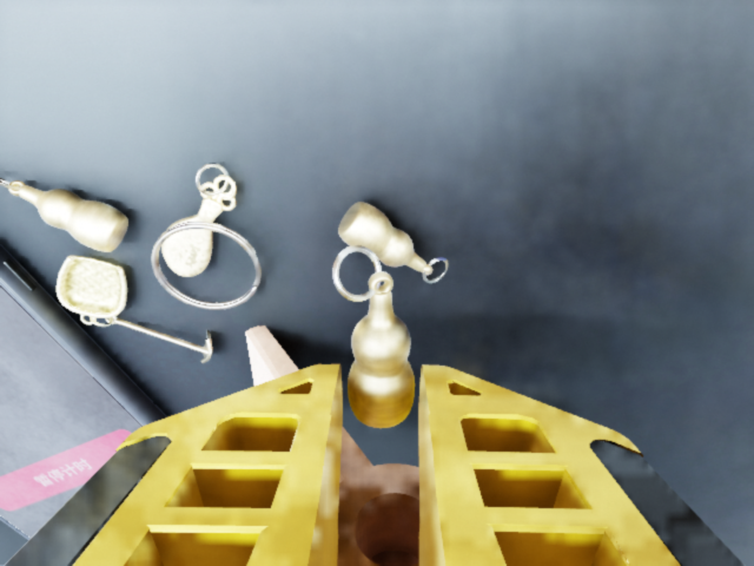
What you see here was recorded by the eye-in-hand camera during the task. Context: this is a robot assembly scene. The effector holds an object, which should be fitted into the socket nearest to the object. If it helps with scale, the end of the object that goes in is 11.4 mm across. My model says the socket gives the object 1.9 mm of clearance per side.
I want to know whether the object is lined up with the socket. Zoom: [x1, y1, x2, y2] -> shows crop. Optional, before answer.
[150, 96, 620, 566]
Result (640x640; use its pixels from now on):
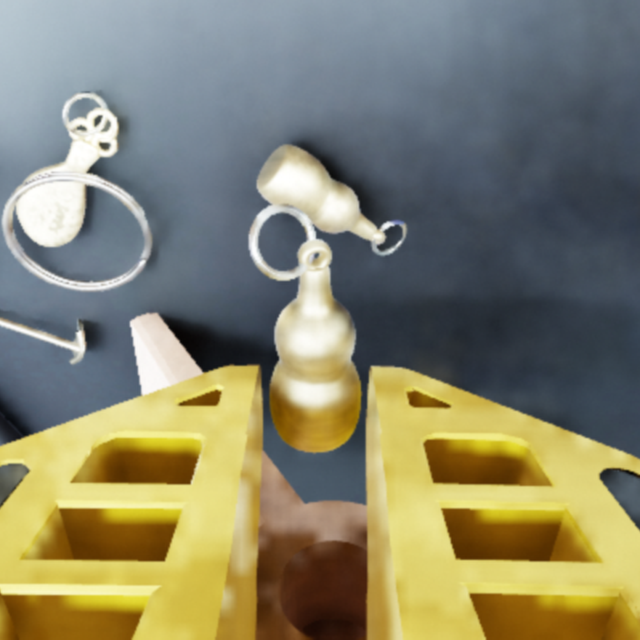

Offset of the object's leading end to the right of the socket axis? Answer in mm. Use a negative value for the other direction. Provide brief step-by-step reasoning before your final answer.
Leading end at (315, 427), socket at (334, 588)
Gap along the axis ≈ 22.3 mm
Pushed straight in, it lands at (315, 540)
Its miss has a component of 18.7 px to the left
Scale that way ≈ 7.16 px/mm
Offset = 18.7 / 7.16 = 2.6 mm
So: -2.6

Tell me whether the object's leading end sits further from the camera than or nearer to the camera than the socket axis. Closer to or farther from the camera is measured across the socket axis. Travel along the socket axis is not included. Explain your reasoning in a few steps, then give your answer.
Leading end at (315, 427), socket at (334, 588)
Gap along the axis ≈ 22.3 mm
Pushed straight in, it lands at (315, 540)
Its miss has a component of 47.9 px further from the camera
Scale that way ≈ 6.31 px/mm
Offset = 47.9 / 6.31 = 7.6 mm
So: Further

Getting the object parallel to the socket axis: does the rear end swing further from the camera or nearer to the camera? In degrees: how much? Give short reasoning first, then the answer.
Leading end at (315, 427)
30 mm back along its center line: (314, 218)
If it were straight, that would be at (314, 221)
The difference has a component of 3.3 px further from the camera
At about 4.43 px/mm, that's 3.3 / 4.43 = 0.7 mm
Its rear end leans asin(0.7 / 30) = 1° that way, so its leading end points nearer to the camera
So: 1 deg nearer

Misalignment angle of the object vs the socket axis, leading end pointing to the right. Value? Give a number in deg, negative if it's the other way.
0
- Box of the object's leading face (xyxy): [274, 399, 356, 457]
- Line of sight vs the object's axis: 47 deg
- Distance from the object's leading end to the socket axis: 8.0 mm
